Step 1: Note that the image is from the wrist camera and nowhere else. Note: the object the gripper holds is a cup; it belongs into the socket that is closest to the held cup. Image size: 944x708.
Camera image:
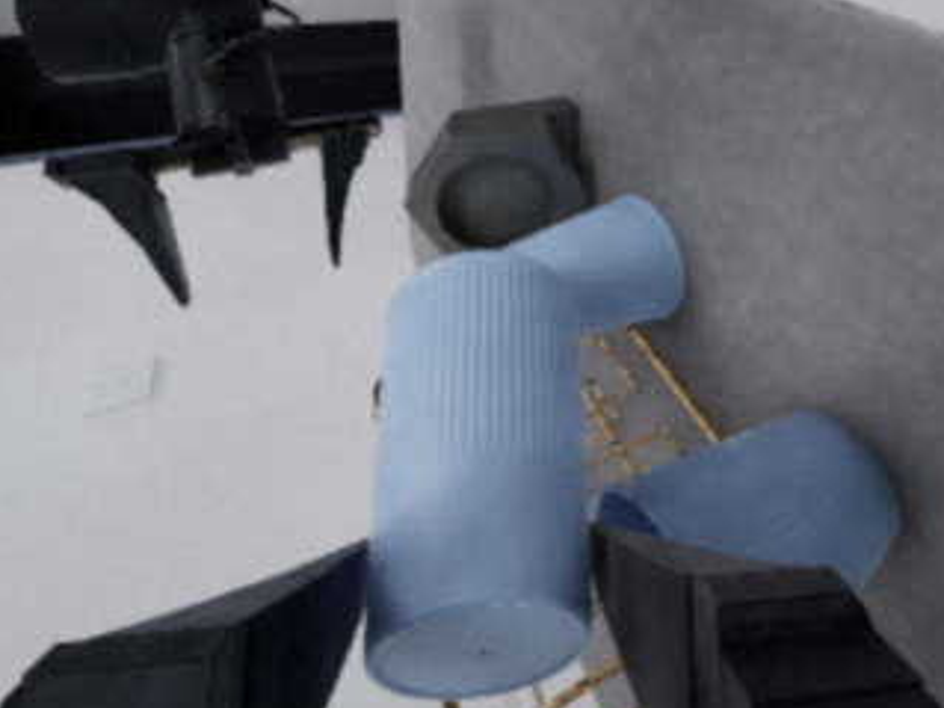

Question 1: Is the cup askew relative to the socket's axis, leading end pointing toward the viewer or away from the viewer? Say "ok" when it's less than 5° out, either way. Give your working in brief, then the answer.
If it were straight, the cup would be seen about 49° from end-on
It's seen about 46° from end-on
Its tail end leans 49 - 46 = 3° toward the viewer, so its leading end points away from the viewer
Answer: ok

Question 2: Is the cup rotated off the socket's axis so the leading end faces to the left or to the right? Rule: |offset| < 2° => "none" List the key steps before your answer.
Leading end at [484, 325]
50 mm back along its center line: [483, 434]
If it were straight, that would be at [482, 439]
The difference has a component of 1.2 px to the right
At about 2.89 px/mm, that's 1.2 / 2.89 = 0.4 mm
Its tail end leans asin(0.4 / 50) = 0° that way
Answer: none

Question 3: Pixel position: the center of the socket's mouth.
[497, 206]

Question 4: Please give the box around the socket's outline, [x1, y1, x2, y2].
[435, 154, 556, 252]

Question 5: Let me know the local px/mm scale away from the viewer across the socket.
1.1

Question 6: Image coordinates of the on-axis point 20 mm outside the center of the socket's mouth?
[497, 224]

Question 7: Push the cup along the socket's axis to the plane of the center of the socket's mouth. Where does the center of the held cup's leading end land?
[487, 165]

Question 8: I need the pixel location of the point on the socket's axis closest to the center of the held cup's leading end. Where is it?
[499, 375]
